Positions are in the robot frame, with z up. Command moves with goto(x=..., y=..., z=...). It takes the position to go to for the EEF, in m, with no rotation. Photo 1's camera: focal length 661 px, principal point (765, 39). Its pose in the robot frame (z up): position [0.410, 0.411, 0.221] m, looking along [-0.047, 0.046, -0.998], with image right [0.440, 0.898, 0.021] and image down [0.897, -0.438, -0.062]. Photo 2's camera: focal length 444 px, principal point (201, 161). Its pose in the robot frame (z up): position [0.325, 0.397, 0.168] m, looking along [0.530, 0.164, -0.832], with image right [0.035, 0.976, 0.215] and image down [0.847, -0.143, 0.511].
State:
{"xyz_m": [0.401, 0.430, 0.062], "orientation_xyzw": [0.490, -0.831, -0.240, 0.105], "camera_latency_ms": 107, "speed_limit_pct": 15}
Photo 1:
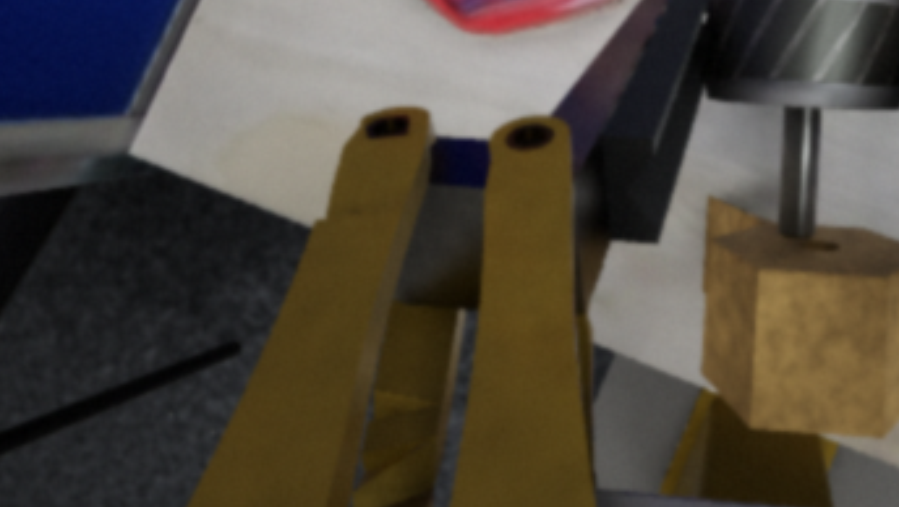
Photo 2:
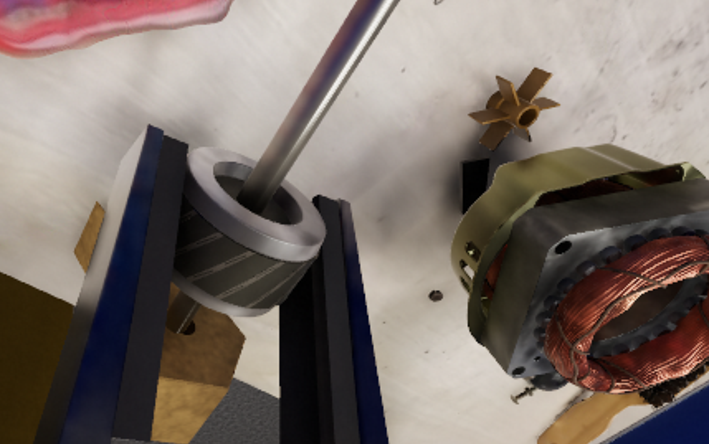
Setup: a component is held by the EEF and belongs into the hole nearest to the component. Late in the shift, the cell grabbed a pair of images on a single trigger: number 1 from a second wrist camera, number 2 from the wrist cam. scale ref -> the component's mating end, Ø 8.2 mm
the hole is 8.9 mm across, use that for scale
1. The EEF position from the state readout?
[0.401, 0.430, 0.062]
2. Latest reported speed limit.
15%
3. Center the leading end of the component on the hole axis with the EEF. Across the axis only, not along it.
goto(x=0.404, y=0.435, z=0.059)
